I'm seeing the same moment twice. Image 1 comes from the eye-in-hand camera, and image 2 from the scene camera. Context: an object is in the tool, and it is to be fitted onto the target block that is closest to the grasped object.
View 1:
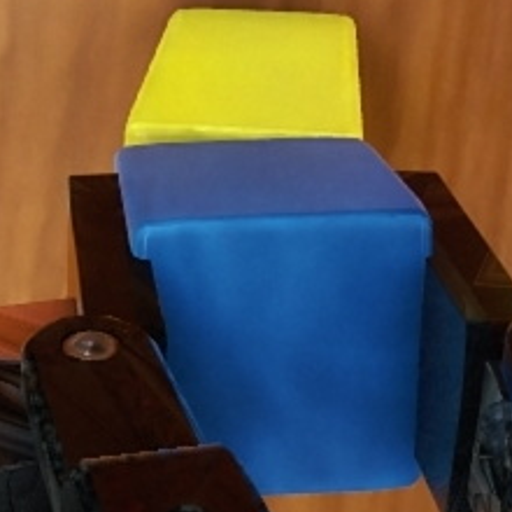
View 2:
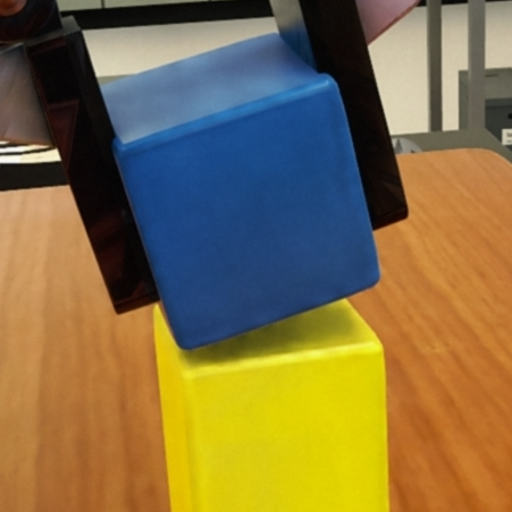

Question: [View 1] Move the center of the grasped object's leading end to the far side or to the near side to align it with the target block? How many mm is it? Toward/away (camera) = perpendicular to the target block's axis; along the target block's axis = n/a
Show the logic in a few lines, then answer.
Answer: View 1: leading end at (237, 258), target block at (238, 241)
View 2: leading end at (259, 280), target block at (262, 318)
Let g be the gap along the axis, d the offset away from view 1's camera, and s the offset to the right in view 1
s ≈ 0.2 mm
In view 1 it looks 2.0 mm out along the axis: 0.39 g + 0.92 d = 2.0
In view 2 it looks 5.6 mm out along the axis: 0.93 g + 0.37 d - 0.03 s = 5.6
Solving: g = 6.2 mm, d = -0.5 mm
So: 0.5 mm to the far side
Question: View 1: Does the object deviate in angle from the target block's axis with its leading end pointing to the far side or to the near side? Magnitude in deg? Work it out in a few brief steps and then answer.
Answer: Leading end at (237, 258)
30 mm back along its center line: (280, 359)
If it were straight, that would be at (218, 377)
The difference has a component of 24.8 px to the near side
At about 8.98 px/mm, that's 24.8 / 8.98 = 2.8 mm
Its rear end leans asin(2.8 / 30) = 5° that way, so its leading end points to the far side
So: 5° to the far side
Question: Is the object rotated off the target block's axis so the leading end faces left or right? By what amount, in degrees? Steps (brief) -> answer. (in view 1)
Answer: Leading end at (237, 258)
30 mm back along its center line: (280, 359)
If it were straight, that would be at (218, 377)
The difference has a component of 58.3 px right
At about 10.06 px/mm, that's 58.3 / 10.06 = 5.8 mm
Its rear end leans asin(5.8 / 30) = 11° that way, so its leading end points left
So: 11° left
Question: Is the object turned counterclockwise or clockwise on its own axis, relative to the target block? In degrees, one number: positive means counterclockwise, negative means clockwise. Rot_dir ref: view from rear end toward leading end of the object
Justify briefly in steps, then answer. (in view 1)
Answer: Across its leading end, its midline runs from (111, 263) to (361, 254)
Matched to the target block, that would run from (111, 260) to (361, 257)
So it's rolled about 1° counterclockwise
So: +1
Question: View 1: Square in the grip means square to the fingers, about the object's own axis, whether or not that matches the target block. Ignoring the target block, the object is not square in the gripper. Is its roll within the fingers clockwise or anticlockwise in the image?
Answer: Anticlockwise
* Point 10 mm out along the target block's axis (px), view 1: (233, 275)
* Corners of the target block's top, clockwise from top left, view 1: (122, 123), (364, 135), (351, 357), (120, 341)
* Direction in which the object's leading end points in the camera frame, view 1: [-0.05, -0.24, 0.97]
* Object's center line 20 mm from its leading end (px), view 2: (224, 155)
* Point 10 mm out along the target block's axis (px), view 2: (258, 254)
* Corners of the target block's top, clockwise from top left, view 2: (150, 297), (331, 273), (387, 341), (180, 371)
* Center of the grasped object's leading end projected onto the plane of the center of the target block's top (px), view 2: (261, 319)
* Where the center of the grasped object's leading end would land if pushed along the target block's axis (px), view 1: (240, 238)
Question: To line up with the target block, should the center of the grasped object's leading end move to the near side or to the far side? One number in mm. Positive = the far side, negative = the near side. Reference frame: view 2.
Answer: +0.5
